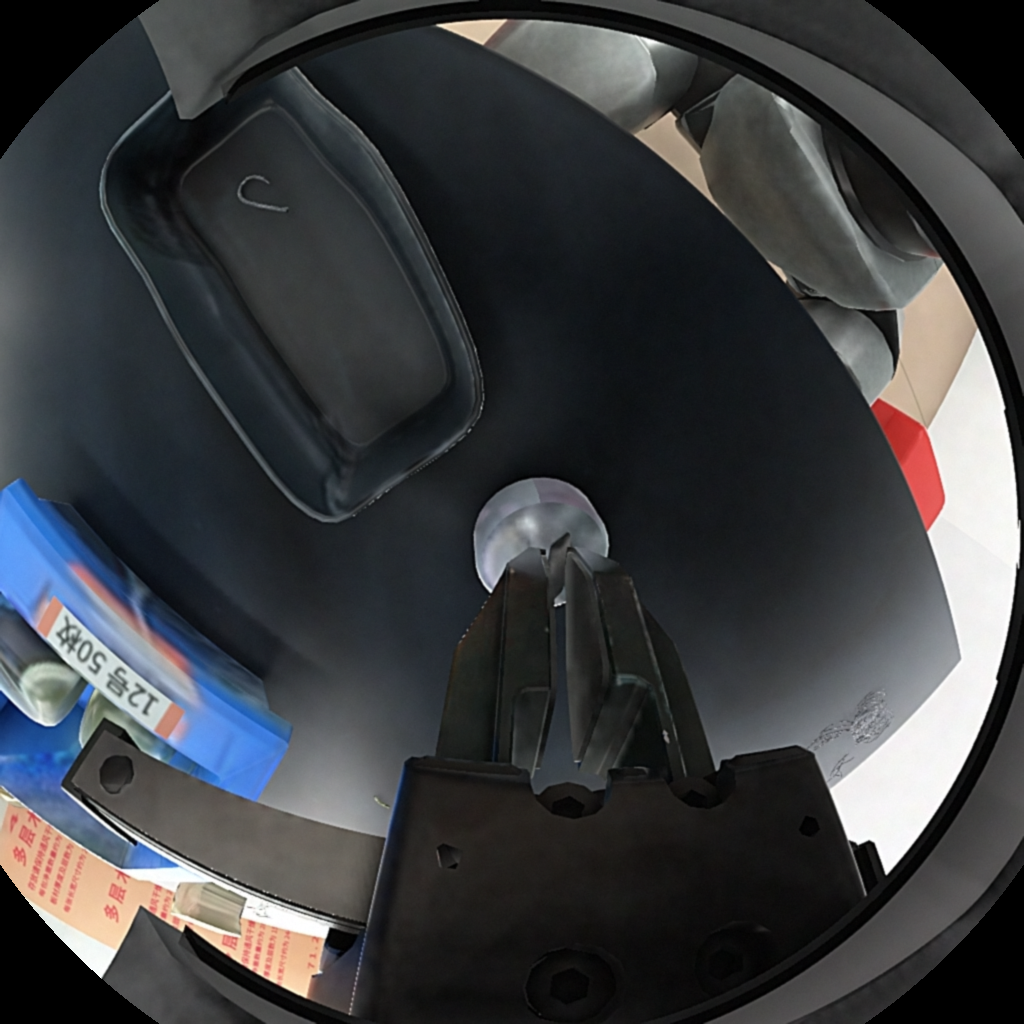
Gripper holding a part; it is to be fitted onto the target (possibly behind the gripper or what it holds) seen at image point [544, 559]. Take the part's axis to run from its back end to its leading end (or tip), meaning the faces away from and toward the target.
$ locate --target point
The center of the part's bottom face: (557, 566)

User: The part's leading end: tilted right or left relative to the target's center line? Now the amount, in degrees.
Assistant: 1° right
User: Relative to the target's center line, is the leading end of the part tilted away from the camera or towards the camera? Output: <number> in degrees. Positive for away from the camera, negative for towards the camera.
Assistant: 21
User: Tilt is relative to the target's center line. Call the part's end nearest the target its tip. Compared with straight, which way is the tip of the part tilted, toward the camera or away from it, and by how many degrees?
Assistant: Away from the camera, 21°
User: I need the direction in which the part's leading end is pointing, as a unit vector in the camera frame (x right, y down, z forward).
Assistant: [0.02, -0.13, 0.99]
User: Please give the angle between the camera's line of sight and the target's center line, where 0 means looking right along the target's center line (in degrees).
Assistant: 35
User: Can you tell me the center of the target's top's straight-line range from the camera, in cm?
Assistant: 11.5 cm
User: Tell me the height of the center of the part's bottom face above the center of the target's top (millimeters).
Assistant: 4.6
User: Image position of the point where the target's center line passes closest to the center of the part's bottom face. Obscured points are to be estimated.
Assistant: (547, 568)
